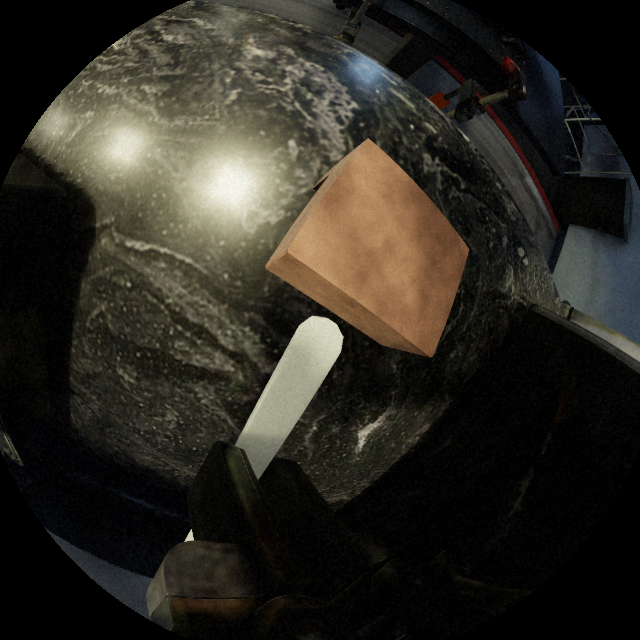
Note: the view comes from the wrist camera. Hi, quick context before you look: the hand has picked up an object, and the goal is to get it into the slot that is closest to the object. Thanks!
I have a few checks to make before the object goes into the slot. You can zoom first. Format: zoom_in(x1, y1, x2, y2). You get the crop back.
zoom_in(190, 220, 460, 490)
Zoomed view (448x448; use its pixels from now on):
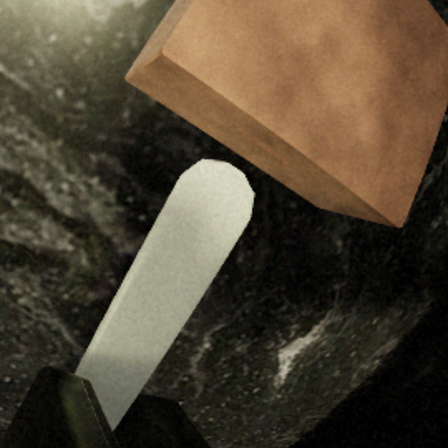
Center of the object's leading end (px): [233, 167]

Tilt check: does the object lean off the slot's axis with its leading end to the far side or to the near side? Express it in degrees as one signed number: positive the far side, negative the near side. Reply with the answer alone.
0
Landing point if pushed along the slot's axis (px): [253, 130]
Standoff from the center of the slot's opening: 6.4 mm
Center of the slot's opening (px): [265, 147]

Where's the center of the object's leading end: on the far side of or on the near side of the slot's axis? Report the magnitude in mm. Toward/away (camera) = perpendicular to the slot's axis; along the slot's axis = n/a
6.0 mm to the near side

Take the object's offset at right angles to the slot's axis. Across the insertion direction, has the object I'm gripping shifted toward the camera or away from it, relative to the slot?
It has shifted toward the camera.
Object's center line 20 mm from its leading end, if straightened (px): [168, 287]
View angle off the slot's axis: 76°
